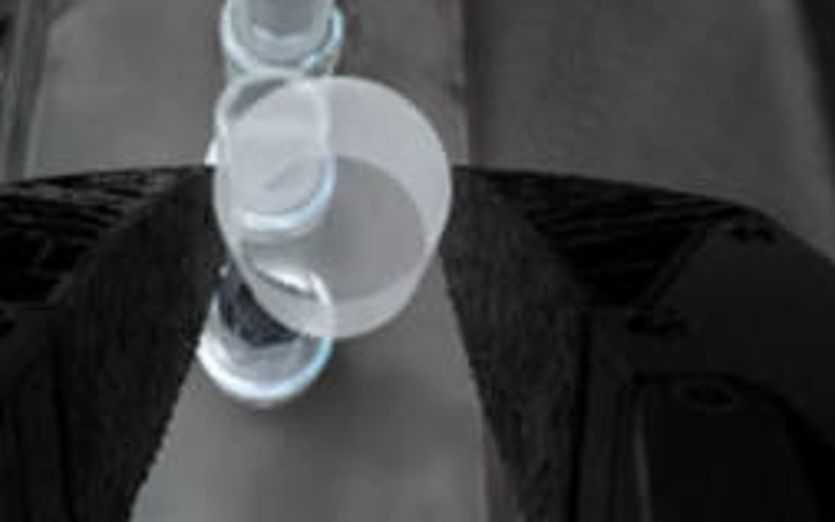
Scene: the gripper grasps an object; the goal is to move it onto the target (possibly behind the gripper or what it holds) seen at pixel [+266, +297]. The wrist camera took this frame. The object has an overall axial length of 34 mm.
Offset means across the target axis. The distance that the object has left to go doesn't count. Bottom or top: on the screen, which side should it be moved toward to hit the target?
top
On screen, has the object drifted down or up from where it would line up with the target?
Down
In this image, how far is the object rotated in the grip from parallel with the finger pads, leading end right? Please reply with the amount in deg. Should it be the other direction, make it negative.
0
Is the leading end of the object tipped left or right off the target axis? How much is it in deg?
Right, 5°
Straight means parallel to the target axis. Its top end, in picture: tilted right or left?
left
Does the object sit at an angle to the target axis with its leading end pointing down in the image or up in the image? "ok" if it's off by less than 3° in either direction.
ok
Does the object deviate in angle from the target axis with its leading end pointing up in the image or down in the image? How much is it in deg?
Up, 2°
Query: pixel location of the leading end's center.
(334, 243)
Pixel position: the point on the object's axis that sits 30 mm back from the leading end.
(333, 191)
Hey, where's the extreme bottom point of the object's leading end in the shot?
(331, 338)
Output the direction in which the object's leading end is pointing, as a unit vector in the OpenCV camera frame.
[-0.06, 0.34, 0.94]
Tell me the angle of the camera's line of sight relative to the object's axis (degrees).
14°
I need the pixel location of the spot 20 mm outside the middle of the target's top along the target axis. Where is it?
(266, 278)
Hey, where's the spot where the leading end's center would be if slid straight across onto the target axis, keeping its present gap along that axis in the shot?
(269, 205)
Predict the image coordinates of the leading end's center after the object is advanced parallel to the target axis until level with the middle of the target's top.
(309, 323)
